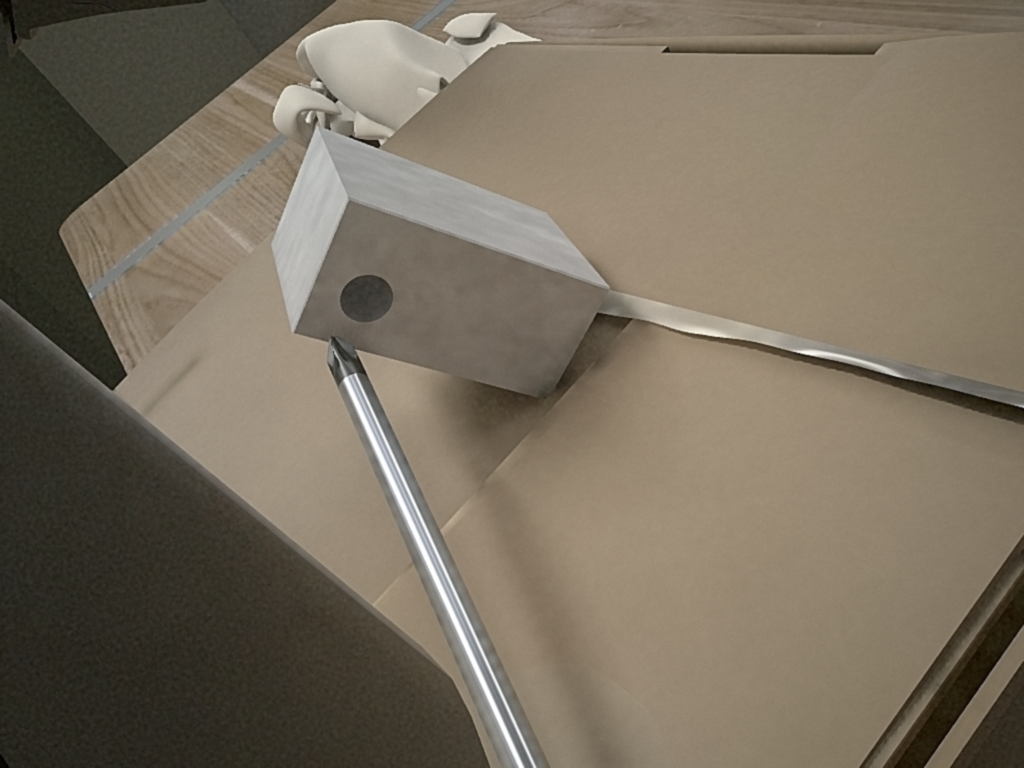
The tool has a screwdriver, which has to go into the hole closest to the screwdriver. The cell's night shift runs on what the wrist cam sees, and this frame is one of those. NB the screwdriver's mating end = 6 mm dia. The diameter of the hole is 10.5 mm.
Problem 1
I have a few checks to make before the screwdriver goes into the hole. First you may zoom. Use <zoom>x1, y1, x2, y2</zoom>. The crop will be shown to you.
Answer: <zoom>250, 230, 440, 420</zoom>
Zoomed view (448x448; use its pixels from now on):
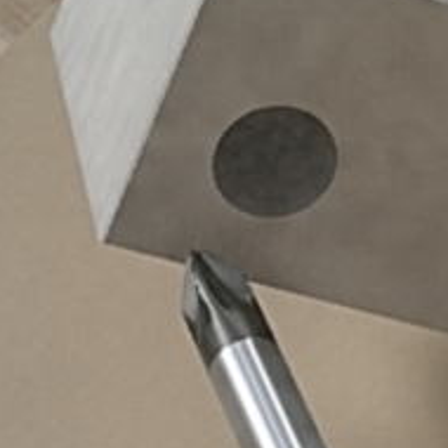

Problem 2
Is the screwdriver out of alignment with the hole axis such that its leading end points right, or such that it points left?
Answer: left

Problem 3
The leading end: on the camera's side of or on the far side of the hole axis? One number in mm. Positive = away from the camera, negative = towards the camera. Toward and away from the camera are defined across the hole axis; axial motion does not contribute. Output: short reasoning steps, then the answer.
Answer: Leading end at [196, 255], hole at [275, 162]
Gap along the axis ≈ 2.6 mm
Pushed straight in, it lands at [191, 239]
Its miss has a component of 47.6 px away from the camera
Scale that way ≈ 10.4 px/mm
Offset = 47.6 / 10.4 = 4.6 mm
Answer: 4.6

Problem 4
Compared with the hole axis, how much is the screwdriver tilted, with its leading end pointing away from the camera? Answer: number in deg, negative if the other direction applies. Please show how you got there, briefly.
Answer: Leading end at [196, 255]
10 mm back along its center line: [231, 333]
If it were straight, that would be at [215, 317]
The difference has a component of 21.8 px away from the camera
At about 10.51 px/mm, that's 21.8 / 10.51 = 2.1 mm
Its tail end leans asin(2.1 / 10) = 12° that way, so its leading end points towards the camera
Answer: -12

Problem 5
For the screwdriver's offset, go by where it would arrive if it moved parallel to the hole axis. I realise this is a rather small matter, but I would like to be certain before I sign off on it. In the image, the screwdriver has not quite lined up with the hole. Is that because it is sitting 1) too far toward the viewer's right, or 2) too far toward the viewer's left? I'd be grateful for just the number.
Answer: 2

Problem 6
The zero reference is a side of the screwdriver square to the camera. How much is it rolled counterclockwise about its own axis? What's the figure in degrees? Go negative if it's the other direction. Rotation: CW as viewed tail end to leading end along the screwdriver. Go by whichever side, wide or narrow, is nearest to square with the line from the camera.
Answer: -33

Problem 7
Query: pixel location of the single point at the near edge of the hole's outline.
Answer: [257, 108]

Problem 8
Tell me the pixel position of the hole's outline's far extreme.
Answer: [292, 214]

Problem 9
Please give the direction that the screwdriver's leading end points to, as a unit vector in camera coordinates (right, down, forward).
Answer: [-0.40, -0.66, 0.63]
